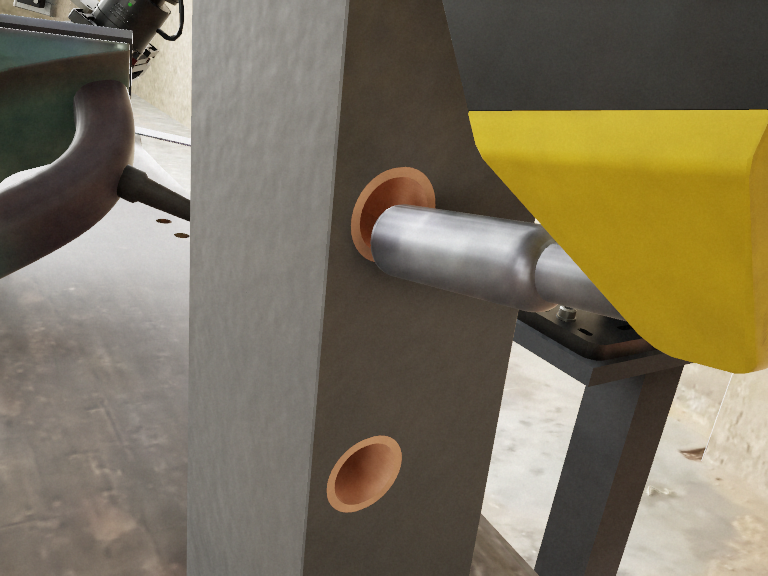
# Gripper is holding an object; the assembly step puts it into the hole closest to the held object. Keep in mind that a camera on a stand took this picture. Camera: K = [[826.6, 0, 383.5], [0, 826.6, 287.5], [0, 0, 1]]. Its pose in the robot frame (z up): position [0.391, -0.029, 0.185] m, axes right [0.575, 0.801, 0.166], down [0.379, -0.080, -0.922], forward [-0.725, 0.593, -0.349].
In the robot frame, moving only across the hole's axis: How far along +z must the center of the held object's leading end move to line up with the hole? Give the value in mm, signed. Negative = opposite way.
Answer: 4.1

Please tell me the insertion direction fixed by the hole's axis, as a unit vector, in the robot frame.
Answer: [-1.00, 0.00, 0.00]

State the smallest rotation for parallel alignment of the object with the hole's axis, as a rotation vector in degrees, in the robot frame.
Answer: [0, 13, -1]

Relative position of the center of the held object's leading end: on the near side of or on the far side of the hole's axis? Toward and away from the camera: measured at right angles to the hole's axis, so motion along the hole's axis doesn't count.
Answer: Far side

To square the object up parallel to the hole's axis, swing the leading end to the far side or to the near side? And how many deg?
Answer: 5° to the near side

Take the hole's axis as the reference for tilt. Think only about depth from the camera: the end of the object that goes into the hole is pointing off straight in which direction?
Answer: Away from the camera

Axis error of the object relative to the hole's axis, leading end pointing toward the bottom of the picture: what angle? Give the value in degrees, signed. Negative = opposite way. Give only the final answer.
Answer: 12

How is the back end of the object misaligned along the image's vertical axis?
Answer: Tilted up
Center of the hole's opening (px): (394, 215)
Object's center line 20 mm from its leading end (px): (469, 254)
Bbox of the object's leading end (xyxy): [368, 203, 425, 275]
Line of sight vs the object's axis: 39°
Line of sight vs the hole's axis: 42°
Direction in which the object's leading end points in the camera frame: [-0.61, -0.17, 0.77]
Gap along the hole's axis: 2.2 mm
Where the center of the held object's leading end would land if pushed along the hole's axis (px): (390, 236)
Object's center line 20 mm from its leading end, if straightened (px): (465, 278)
